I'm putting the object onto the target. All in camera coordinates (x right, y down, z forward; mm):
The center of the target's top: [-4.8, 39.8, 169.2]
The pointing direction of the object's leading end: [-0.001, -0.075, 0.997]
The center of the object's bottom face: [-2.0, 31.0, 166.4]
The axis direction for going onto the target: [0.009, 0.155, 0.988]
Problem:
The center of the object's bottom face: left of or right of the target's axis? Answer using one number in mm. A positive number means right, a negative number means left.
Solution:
3
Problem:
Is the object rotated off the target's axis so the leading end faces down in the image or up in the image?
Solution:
Up
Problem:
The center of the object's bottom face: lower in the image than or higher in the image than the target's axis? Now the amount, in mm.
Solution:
Higher, 8 mm
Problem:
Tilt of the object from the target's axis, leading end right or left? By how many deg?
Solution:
Left, 1 degree
